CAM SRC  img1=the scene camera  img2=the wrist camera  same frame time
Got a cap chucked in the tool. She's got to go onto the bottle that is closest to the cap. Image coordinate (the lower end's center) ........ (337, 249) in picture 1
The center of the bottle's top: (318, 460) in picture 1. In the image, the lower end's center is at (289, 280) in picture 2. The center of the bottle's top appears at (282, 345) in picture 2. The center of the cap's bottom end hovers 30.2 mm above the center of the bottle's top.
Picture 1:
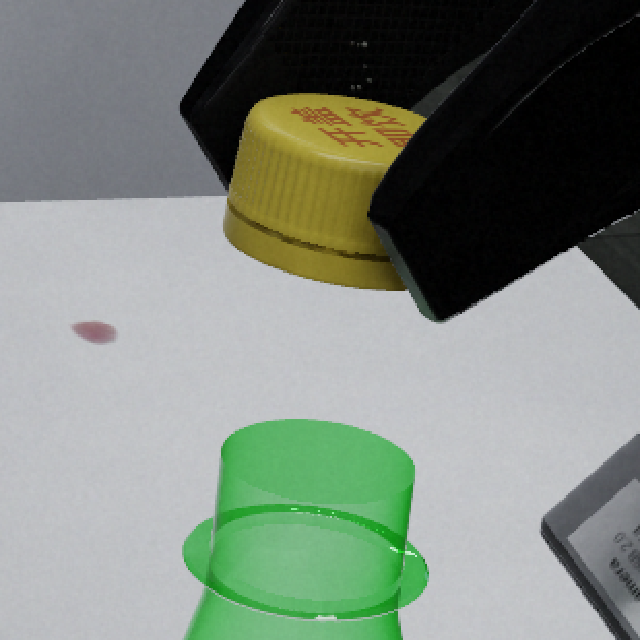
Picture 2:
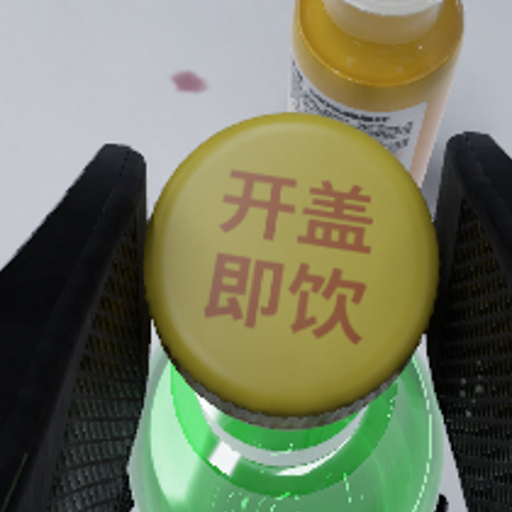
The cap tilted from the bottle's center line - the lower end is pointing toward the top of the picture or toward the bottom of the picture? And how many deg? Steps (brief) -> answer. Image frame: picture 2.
Lower end at (289, 280)
10 mm back along its center line: (290, 264)
If it were straight, that would be at (289, 254)
The difference has a component of 10.3 px toward the bottom of the picture
At about 9.59 px/mm, that's 10.3 / 9.59 = 1.1 mm
Its top leans asin(1.1 / 10) = 6° that way, so its lower end points toward the top of the picture
Answer: 6° up

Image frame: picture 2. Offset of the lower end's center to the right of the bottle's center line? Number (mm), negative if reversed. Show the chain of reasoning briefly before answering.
Lower end at (289, 280), bottle at (282, 345)
Gap along the axis ≈ 30.2 mm
Pushed straight on, it lands at (287, 342)
Its miss has a component of 5.0 px right
Scale that way ≈ 7.39 px/mm
Offset = 5.0 / 7.39 = 0.7 mm
Answer: 0.7

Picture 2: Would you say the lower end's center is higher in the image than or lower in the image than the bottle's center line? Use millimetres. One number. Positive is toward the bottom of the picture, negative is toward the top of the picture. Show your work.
Lower end at (289, 280), bottle at (282, 345)
Gap along the axis ≈ 30.2 mm
Pushed straight on, it lands at (287, 342)
Its miss has a component of 3.1 px toward the top of the picture
Scale that way ≈ 7.72 px/mm
Offset = 3.1 / 7.72 = 0.4 mm
Answer: -0.4
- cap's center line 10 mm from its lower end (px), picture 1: (352, 176)
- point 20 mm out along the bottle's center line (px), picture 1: (334, 322)
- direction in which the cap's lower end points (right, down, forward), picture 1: [-0.18, 0.93, 0.32]
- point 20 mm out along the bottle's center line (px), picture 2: (283, 307)
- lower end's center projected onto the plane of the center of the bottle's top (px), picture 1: (312, 459)
